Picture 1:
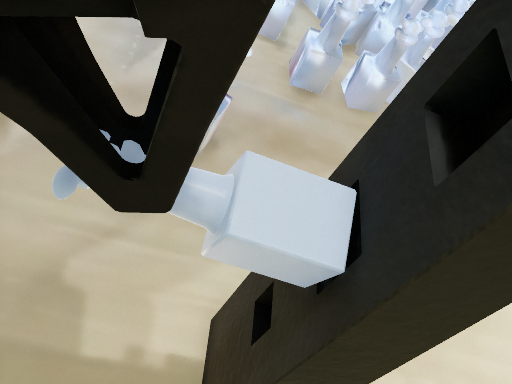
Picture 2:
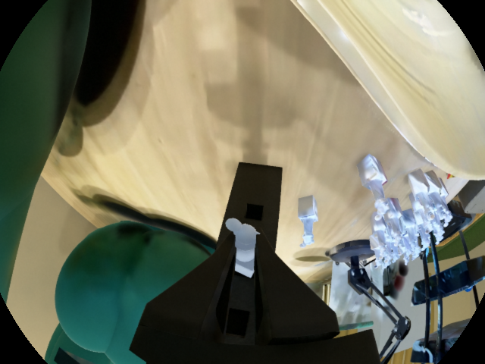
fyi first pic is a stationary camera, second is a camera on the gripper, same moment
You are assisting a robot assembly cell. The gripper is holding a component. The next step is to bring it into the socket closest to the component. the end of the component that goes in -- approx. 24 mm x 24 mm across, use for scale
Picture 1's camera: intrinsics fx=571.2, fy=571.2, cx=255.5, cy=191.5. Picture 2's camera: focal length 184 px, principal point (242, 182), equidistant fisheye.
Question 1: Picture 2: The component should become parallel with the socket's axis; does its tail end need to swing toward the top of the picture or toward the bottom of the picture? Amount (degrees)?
up, 1 degree

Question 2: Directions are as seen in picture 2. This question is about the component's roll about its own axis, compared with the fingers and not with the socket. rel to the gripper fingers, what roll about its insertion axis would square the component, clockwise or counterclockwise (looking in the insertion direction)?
counterclockwise

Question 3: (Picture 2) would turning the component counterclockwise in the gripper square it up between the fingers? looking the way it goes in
yes

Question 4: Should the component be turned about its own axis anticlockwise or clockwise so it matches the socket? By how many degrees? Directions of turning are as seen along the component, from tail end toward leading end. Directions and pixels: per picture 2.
anticlockwise, 16 degrees

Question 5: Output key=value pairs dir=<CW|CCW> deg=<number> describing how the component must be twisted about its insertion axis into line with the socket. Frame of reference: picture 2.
dir=CCW deg=16

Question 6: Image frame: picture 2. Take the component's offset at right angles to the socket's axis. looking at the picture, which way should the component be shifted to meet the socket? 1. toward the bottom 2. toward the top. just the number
1

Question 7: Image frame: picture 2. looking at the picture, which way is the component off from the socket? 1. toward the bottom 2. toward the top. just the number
2

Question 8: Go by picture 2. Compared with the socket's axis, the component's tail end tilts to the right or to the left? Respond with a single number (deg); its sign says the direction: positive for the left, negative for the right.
-1

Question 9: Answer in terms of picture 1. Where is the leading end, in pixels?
(331, 240)

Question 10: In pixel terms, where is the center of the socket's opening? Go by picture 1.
(337, 237)

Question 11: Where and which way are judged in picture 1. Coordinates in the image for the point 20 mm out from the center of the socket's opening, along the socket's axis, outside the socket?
(271, 217)

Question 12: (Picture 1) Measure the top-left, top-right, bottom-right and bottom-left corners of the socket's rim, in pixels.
(358, 177), (361, 254), (316, 295), (317, 223)

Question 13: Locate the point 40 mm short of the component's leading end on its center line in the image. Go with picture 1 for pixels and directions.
(197, 196)

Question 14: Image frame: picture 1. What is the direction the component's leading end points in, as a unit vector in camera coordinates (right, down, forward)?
[0.92, 0.32, 0.24]

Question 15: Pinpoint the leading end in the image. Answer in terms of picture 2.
(244, 260)

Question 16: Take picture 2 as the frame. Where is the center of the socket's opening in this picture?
(244, 263)

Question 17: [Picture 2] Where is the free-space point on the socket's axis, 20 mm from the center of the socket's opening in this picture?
(244, 257)

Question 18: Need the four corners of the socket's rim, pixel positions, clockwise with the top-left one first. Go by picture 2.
(233, 248), (260, 252), (256, 278), (227, 273)

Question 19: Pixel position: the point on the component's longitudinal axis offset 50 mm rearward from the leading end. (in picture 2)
(245, 243)

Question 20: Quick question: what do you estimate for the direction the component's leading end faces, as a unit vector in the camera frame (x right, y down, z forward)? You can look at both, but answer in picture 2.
[0.00, 0.61, 0.79]

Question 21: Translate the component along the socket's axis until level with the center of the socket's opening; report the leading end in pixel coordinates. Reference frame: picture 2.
(244, 261)

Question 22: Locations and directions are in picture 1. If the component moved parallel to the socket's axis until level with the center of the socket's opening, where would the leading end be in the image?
(333, 241)
